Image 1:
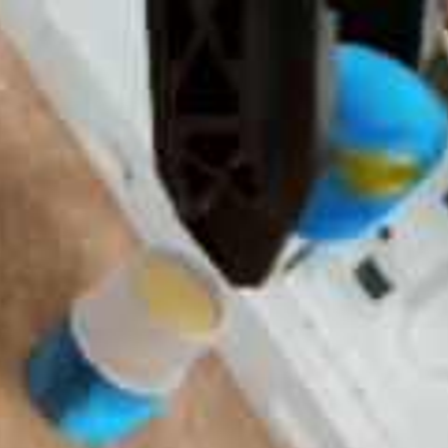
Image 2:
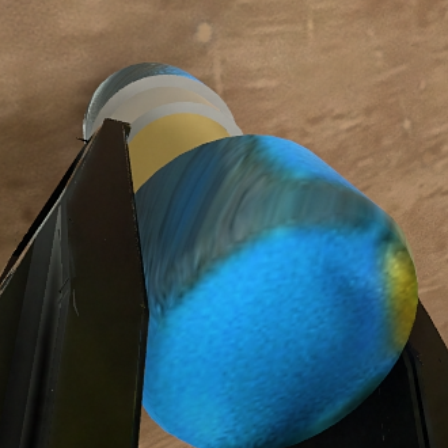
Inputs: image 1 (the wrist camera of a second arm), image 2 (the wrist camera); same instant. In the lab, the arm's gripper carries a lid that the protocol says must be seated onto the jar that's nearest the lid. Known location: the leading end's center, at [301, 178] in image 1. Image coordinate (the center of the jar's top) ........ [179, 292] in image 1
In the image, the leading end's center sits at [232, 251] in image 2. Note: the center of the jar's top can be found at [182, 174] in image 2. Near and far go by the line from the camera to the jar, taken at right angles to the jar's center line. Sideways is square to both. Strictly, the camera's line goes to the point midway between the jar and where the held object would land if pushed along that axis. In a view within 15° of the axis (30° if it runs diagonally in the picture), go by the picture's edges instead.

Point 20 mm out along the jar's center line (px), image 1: [246, 230]
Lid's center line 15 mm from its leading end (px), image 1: [356, 119]
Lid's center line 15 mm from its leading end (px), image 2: [279, 321]
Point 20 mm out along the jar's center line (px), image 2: [209, 212]
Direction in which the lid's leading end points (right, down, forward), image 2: [-0.37, -0.40, 0.84]
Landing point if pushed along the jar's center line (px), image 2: [180, 173]
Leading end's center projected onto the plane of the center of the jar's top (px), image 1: [180, 291]
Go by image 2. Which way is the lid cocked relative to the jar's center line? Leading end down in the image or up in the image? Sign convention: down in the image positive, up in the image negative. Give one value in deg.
-7
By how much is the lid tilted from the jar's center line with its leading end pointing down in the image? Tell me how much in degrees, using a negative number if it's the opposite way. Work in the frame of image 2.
-7
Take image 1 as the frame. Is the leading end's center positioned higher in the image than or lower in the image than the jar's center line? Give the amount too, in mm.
Higher, 0.1 mm
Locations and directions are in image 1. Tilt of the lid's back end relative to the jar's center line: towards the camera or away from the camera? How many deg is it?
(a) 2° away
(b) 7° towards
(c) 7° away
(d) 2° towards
b
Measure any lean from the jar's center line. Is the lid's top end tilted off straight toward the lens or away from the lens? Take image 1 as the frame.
Toward the lens, 7 degrees.
